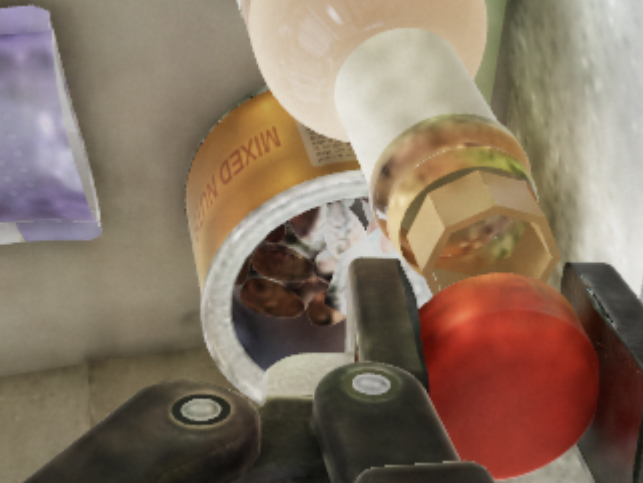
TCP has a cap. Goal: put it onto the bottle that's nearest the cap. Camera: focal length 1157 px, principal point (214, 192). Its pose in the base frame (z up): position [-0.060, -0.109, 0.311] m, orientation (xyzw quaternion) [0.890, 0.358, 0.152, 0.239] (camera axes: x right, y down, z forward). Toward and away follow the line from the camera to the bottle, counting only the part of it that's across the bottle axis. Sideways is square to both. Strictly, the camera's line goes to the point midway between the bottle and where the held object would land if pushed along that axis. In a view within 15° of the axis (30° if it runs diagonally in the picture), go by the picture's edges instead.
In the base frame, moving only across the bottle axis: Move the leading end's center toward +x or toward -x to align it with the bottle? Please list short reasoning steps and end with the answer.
Move to the right ≈ 6.2 mm, along [0.30, 0.95, 0.00]
Move further from the camera ≈ 0.1 mm, along [0.95, -0.30, 0.00]
x: 6.2 × 0.3 + 0.1 × 0.95 = 2.0 mm
=> +x

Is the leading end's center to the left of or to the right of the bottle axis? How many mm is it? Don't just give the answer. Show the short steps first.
Leading end at (487, 354), bottle at (492, 264)
Gap along the axis ≈ 16.9 mm
Pushed straight on, it lands at (454, 280)
Its miss has a component of 41.9 px to the left
Scale that way ≈ 6.77 px/mm
Offset = 41.9 / 6.77 = 6.2 mm
=> 6.2 mm left

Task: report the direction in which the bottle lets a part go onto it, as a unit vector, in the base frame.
[0.00, 0.00, -1.00]

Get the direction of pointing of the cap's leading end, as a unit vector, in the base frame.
[0.25, -0.10, -0.96]

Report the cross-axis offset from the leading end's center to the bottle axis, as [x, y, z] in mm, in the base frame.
[2.0, 5.9, 0.0]

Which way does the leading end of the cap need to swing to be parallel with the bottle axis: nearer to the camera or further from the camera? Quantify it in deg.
16° nearer

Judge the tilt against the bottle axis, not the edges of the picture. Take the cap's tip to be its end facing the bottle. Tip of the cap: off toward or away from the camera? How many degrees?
Away, 16°

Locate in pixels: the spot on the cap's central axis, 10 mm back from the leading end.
(504, 388)

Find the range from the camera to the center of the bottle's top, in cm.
17.8 cm

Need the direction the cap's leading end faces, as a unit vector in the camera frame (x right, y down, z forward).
[0.01, -0.31, 0.95]

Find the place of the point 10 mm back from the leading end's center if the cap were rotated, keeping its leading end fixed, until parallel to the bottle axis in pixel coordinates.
(510, 404)

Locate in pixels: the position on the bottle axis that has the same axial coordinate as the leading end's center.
(529, 336)
